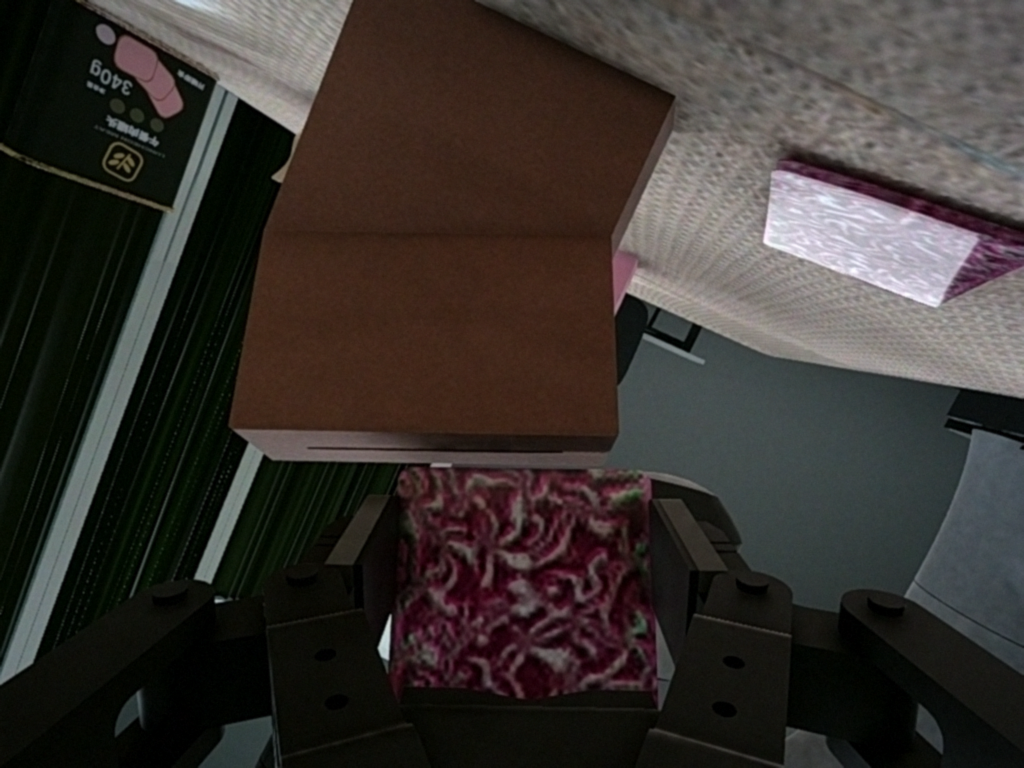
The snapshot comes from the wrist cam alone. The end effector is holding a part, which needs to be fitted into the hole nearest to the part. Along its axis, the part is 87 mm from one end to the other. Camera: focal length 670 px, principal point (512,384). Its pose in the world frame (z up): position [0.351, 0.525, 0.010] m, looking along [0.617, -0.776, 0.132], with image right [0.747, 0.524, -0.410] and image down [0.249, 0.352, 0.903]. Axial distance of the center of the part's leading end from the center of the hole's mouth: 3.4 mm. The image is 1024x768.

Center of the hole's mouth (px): (434,450)
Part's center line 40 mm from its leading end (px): (522,656)
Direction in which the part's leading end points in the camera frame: [0.02, -0.97, 0.24]
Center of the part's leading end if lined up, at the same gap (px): (433,464)
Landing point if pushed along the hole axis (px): (524,453)
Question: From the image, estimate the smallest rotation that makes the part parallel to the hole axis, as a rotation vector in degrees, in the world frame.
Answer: [-5, -4, 3]
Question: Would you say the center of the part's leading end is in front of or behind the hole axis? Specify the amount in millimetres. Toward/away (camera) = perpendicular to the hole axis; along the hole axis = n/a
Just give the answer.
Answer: Behind, 0.4 mm
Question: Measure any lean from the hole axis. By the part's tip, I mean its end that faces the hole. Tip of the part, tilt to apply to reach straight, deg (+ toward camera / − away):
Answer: -7°
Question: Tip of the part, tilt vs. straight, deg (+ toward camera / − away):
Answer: 7°
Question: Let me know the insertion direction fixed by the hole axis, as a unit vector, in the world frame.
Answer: [0.01, -0.60, -0.80]
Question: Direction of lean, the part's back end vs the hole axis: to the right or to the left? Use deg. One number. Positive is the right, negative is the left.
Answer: 1
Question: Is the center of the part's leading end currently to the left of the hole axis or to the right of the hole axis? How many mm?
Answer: Right, 20.5 mm
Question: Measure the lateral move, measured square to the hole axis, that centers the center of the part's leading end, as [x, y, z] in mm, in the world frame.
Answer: [-16.3, -10.0, 7.3]
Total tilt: 7 degrees
